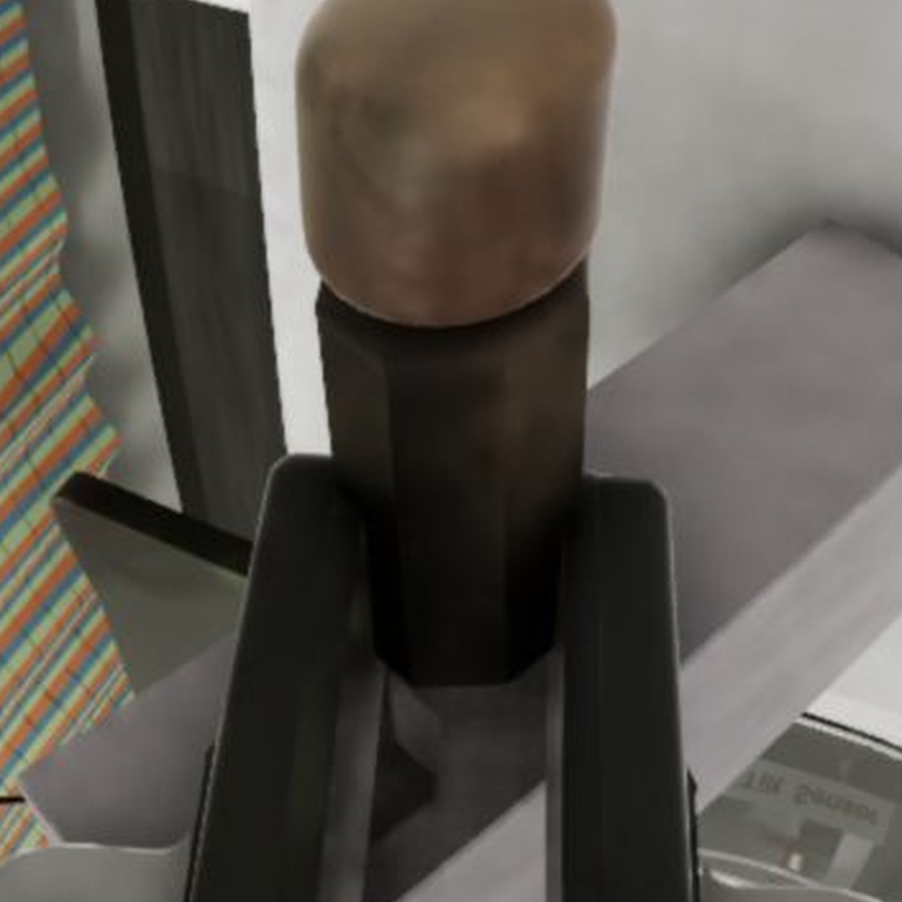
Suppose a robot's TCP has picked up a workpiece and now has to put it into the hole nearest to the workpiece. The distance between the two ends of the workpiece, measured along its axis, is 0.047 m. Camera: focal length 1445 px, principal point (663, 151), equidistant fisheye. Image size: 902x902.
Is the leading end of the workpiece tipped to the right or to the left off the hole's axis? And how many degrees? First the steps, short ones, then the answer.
Leading end at (468, 614)
30 mm back along its center line: (447, 279)
If it were straight, that would be at (457, 279)
The difference has a component of 9.8 px to the left
At about 18.82 px/mm, that's 9.8 / 18.82 = 0.5 mm
Its back end leans asin(0.5 / 30) = 1° that way, so its leading end points to the right
Final answer: 1 degree right

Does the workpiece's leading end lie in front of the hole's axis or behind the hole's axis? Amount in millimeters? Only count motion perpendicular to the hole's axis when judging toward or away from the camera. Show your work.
Leading end at (468, 614), hole at (330, 757)
Gap along the axis ≈ 10.4 mm
Pushed straight in, it lands at (472, 696)
Its miss has a component of 46.2 px away from the viewer
Scale that way ≈ 11.66 px/mm
Offset = 46.2 / 11.66 = 4.0 mm
Final answer: 4.0 mm behind

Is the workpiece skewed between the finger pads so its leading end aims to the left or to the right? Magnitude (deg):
3 degrees right

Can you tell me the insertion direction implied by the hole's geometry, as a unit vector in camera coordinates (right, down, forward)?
[-0.07, 0.81, 0.58]
